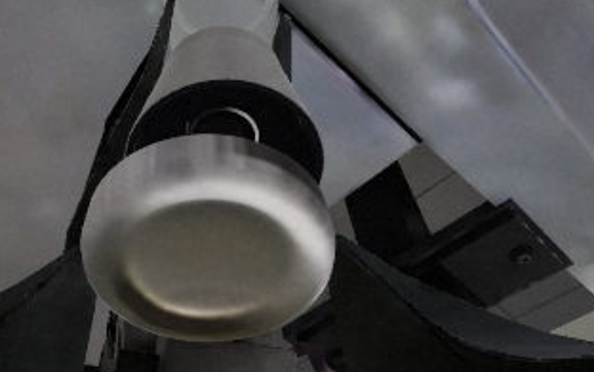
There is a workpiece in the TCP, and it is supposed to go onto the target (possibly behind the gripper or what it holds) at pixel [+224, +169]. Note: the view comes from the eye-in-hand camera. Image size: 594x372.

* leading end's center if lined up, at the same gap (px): (225, 233)

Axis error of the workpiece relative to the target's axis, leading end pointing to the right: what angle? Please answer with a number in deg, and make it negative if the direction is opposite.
-1
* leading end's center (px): (208, 235)
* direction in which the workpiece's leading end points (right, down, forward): [0.00, -0.63, 0.78]
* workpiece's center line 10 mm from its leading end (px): (208, 262)
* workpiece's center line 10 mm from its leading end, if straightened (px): (207, 261)
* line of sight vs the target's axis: 36°
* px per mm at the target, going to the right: 3.2
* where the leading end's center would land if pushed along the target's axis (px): (209, 170)
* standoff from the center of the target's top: 29.3 mm
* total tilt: 2°
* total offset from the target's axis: 4.7 mm
